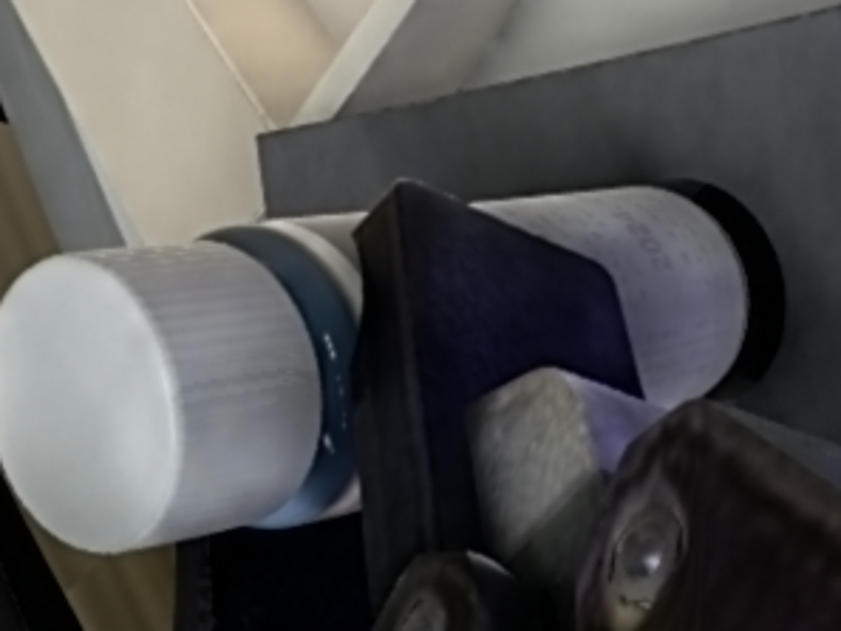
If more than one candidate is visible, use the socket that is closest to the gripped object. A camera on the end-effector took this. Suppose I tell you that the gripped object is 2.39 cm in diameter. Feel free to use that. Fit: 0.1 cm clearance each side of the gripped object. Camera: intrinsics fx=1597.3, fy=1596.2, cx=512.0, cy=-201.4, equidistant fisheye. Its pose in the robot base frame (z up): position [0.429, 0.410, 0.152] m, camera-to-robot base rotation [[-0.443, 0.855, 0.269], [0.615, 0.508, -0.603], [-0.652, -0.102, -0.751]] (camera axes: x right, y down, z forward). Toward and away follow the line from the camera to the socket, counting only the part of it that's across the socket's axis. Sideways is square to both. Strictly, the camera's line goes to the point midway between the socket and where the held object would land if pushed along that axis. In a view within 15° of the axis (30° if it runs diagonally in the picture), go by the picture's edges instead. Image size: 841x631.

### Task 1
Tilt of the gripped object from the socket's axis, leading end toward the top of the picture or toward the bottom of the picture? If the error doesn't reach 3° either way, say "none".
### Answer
none
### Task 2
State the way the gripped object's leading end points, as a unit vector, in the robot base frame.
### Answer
[0.09, -0.06, -0.99]
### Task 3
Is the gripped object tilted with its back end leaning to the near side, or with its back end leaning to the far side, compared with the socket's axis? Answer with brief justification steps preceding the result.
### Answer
If it were straight, the gripped object would be seen about 37° from end-on
It's seen about 31° from end-on
Its back end leans 37 - 31 = 6° to the near side, so its leading end points to the far side
Answer: near side
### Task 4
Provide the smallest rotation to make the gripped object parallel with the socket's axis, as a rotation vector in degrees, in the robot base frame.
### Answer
[3, 5, 0]
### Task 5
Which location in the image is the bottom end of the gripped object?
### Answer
[655, 297]
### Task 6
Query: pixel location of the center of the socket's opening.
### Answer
[682, 295]
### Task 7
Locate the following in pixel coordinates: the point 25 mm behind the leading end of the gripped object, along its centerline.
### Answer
[519, 326]
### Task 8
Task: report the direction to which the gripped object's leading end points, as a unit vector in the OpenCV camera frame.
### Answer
[0.57, 0.15, 0.80]
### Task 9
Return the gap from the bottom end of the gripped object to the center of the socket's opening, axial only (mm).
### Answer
4.9
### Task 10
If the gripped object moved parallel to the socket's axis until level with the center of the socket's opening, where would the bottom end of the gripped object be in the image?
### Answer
[681, 290]
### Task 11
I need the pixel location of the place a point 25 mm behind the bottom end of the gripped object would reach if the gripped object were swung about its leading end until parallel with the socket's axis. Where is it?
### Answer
[498, 333]
